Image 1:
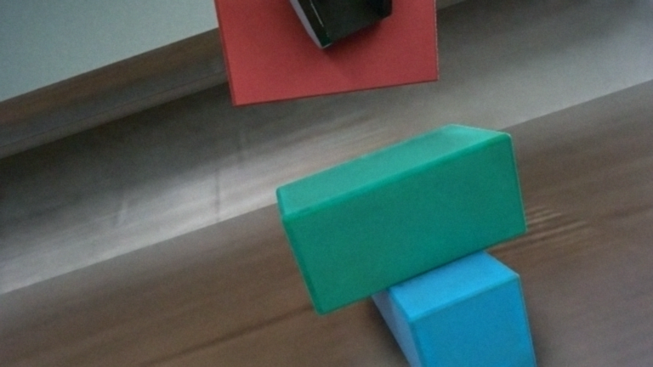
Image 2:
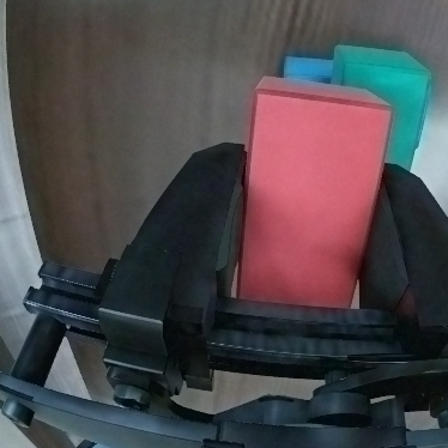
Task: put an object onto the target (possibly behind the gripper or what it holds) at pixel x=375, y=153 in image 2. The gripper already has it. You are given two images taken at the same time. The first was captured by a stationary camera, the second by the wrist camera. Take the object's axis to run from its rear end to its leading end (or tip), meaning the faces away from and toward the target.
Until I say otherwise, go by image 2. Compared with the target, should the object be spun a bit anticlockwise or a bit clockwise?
anticlockwise
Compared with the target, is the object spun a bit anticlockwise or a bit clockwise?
clockwise
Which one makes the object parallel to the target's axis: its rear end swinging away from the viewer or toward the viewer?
away
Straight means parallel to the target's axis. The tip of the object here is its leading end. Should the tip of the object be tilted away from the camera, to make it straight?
No
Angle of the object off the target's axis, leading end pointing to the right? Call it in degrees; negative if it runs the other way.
-3
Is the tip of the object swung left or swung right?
It's swung left.
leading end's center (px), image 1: [332, 93]
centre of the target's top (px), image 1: [380, 162]
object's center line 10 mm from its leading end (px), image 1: [328, 61]
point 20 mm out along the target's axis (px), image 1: [360, 91]
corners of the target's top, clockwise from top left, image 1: [273, 187], [452, 122], [514, 131], [279, 220]
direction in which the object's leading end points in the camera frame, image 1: [0.12, 0.96, 0.25]
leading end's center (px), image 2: [300, 186]
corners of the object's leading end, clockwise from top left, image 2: [262, 75], [368, 89], [332, 277], [243, 268]
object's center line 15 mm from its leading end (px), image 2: [302, 207]
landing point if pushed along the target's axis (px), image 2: [299, 154]
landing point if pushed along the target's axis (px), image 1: [349, 151]
